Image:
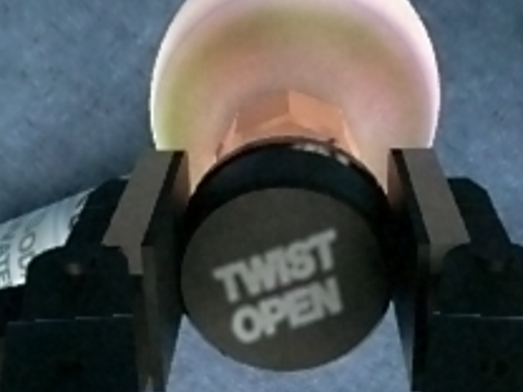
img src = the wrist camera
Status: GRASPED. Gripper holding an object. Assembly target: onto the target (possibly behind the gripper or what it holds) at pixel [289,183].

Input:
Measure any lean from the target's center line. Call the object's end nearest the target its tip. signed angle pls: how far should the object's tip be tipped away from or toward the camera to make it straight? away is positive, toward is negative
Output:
-3°
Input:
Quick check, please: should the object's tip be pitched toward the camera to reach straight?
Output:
Yes
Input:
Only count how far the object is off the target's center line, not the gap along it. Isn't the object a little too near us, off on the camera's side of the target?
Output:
Yes
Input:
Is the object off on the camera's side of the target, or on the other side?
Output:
the camera's side
